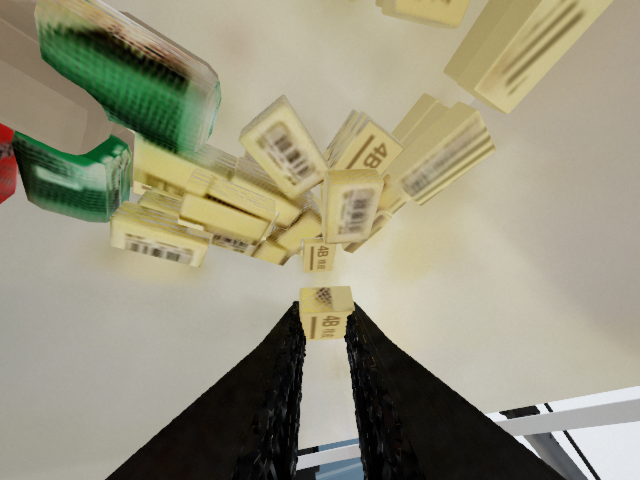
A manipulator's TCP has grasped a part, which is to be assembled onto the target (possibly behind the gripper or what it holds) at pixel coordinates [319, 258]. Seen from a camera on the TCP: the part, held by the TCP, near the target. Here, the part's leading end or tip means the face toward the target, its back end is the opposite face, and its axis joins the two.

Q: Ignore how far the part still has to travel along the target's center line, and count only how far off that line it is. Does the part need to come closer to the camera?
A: No.
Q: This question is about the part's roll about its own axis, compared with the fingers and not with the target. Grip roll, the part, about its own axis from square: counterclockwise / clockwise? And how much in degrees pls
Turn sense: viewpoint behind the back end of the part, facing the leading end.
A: clockwise, 5°
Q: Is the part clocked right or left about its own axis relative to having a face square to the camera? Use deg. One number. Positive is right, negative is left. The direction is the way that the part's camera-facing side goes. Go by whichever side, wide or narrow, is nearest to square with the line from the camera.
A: +6
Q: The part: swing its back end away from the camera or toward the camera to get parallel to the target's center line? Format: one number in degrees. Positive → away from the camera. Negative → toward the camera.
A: 0
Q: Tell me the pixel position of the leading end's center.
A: (322, 303)
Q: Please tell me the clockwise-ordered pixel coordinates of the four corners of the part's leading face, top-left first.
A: (299, 286), (350, 284), (340, 316), (300, 319)
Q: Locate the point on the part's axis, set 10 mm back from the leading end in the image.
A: (324, 325)
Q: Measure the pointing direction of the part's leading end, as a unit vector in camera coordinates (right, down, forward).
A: [-0.08, -0.73, 0.68]
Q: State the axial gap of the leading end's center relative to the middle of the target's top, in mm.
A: 29.6 mm
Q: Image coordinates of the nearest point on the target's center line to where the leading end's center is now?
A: (327, 307)
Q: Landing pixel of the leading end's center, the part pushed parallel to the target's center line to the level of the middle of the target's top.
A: (314, 254)
